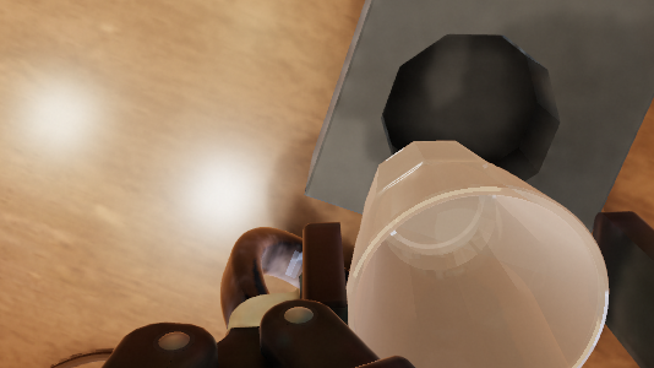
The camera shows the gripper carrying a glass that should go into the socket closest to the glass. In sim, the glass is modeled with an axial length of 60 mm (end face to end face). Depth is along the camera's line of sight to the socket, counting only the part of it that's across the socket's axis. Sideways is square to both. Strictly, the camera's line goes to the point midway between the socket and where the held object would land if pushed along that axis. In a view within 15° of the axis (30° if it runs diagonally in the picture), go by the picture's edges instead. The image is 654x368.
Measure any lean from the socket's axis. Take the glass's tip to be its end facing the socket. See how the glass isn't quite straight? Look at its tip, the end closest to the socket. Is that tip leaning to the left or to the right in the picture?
Left
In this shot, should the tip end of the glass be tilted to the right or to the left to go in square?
It should be tilted to the right.
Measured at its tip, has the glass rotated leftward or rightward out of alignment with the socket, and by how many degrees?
Leftward, 2°
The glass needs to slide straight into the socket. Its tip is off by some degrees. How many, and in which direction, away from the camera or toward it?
5 degrees, toward the camera.
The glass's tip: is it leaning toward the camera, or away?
toward
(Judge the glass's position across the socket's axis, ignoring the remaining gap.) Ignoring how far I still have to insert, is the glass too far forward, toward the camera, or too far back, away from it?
It's too far back.
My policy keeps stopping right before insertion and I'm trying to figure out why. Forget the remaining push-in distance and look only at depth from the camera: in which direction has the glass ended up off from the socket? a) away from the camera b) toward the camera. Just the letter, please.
a
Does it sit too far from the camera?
Yes.
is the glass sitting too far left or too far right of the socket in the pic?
too far left
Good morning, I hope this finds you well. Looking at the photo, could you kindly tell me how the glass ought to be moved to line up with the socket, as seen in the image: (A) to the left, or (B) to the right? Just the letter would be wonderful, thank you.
B
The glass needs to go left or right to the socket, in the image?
Right
